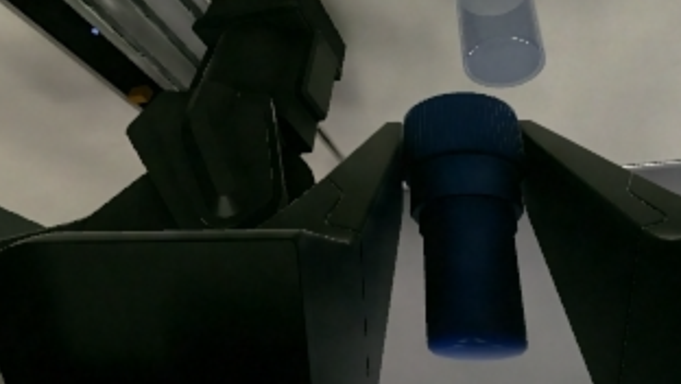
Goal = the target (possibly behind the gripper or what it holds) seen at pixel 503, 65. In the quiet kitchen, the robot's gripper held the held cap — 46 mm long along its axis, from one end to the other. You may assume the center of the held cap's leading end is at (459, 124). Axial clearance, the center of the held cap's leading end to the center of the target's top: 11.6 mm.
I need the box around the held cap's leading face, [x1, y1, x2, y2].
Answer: [402, 91, 517, 151]

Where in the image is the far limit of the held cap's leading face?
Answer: (464, 151)

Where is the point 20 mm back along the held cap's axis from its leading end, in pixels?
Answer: (465, 206)

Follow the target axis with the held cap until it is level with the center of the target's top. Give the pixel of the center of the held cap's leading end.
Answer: (457, 85)

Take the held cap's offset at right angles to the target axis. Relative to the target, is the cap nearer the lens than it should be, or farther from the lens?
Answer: Farther

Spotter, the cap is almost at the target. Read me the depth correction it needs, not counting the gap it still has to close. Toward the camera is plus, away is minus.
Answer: +6.9 mm

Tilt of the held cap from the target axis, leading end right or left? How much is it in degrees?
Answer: 1° left

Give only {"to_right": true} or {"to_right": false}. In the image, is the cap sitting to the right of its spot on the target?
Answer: {"to_right": false}

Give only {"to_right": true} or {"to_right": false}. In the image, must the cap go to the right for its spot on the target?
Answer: {"to_right": true}
